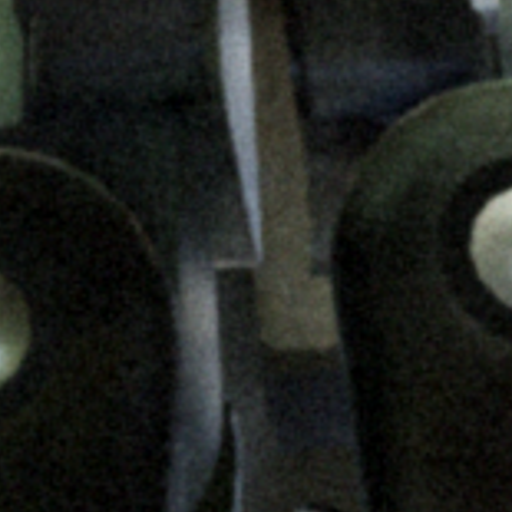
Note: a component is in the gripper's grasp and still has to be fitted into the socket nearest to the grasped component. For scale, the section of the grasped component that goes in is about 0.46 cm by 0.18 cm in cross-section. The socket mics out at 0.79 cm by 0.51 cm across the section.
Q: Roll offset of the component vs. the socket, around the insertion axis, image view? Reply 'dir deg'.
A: cw 5
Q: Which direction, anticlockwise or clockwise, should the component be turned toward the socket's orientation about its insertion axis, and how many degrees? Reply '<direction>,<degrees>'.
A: anticlockwise,5
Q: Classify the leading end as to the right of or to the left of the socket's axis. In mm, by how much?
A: left, 0.6 mm
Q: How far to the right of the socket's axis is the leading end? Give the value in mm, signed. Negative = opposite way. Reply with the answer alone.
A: -0.6
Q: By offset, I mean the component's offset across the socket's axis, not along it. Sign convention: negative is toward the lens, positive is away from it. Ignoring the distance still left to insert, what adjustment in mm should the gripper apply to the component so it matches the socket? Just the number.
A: -3.5
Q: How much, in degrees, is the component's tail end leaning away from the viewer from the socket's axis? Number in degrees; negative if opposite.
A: 7
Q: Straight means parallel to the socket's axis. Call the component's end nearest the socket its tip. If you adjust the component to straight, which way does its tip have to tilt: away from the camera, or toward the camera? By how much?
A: Away from the camera, 7 degrees
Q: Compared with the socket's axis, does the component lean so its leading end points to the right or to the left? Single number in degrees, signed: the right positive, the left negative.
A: -2
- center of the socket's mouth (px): [324, 408]
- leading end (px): [301, 340]
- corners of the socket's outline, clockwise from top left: [258, 376], [384, 364], [392, 442], [263, 453]
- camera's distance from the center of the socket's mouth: 11.8 cm
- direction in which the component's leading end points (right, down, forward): [0.09, 0.59, 0.80]
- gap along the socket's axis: 3.0 mm
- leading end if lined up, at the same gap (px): [321, 391]
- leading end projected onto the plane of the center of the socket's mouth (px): [305, 358]
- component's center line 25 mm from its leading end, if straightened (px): [264, 147]
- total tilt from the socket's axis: 8 degrees
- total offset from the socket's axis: 3.5 mm
